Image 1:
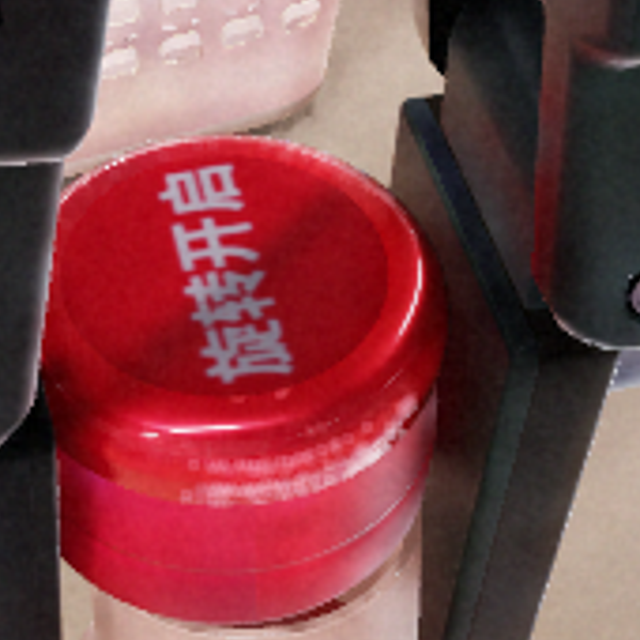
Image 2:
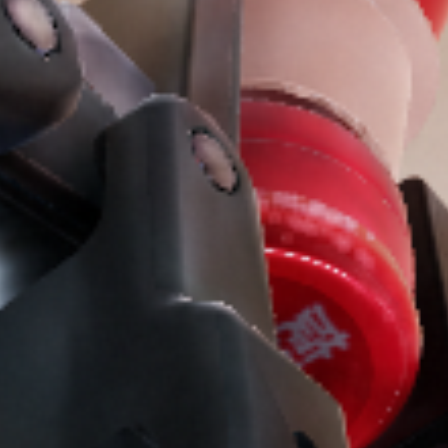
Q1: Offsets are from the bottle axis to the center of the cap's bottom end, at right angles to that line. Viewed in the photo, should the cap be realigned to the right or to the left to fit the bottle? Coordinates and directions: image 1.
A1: Right

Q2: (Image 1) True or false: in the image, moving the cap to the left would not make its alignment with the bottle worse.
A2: False

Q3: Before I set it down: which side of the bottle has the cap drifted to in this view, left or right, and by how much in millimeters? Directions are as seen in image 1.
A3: Left, 2 millimeters

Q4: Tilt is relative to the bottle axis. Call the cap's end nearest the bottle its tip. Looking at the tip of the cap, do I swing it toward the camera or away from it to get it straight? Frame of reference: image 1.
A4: Toward

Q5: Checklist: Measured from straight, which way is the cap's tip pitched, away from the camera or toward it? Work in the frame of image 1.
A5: The tip is pitched 11° away from the camera.

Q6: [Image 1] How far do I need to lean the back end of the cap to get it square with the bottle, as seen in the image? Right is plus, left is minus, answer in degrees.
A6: -2°

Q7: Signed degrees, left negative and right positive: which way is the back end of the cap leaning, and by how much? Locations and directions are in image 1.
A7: +2°

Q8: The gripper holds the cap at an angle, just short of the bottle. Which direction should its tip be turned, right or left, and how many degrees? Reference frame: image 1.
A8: Right, 2 degrees

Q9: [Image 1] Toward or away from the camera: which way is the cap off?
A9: Away from the camera

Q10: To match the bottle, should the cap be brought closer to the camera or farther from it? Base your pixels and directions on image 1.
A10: Closer

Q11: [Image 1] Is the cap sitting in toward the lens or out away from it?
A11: out
